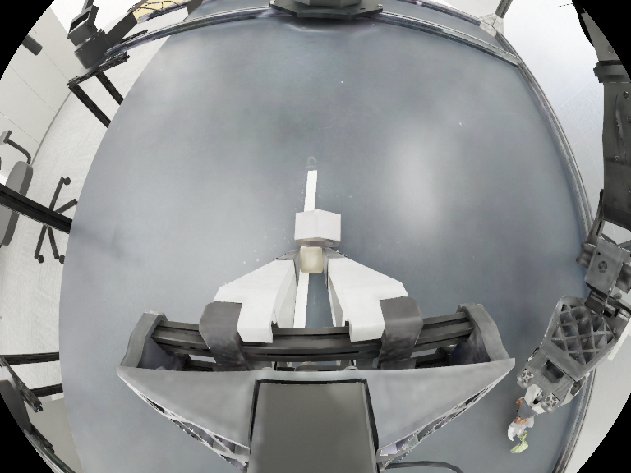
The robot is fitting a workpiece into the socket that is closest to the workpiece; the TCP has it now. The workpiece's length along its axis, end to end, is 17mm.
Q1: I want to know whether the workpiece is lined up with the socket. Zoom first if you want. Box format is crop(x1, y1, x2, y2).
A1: crop(260, 210, 360, 310)
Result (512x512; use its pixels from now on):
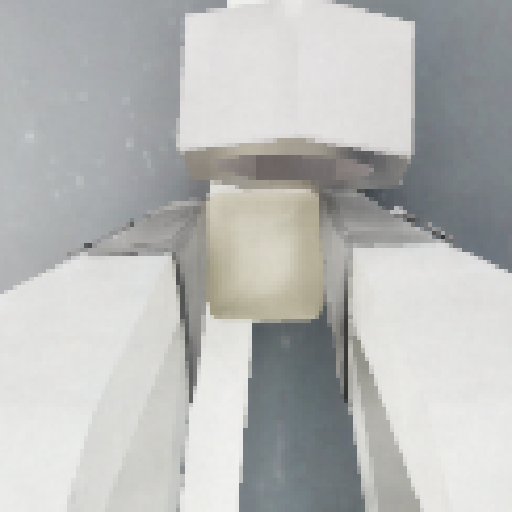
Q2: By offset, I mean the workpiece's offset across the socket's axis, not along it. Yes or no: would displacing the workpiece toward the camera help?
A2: Yes
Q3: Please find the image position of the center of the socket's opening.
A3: (294, 169)
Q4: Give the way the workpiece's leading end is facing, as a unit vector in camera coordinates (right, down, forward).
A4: [-0.03, -0.97, 0.25]
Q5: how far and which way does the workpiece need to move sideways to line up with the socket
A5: 4.1 mm right
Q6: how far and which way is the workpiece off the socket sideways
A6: 4.1 mm left
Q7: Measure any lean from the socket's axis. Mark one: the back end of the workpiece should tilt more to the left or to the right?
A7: left
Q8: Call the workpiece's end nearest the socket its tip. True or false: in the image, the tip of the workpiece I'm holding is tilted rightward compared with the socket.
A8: False
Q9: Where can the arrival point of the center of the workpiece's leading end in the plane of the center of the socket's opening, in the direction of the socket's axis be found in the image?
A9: (263, 181)
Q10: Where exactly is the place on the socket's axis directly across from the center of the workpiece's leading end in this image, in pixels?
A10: (294, 181)
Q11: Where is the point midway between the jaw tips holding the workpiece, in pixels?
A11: (263, 217)
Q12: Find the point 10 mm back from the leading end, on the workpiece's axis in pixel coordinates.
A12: (265, 266)
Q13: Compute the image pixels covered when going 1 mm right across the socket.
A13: 7.8
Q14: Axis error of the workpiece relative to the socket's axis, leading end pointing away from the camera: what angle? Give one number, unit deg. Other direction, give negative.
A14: 0
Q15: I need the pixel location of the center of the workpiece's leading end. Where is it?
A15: (263, 192)
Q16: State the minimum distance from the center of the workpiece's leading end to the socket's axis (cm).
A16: 0.89 cm
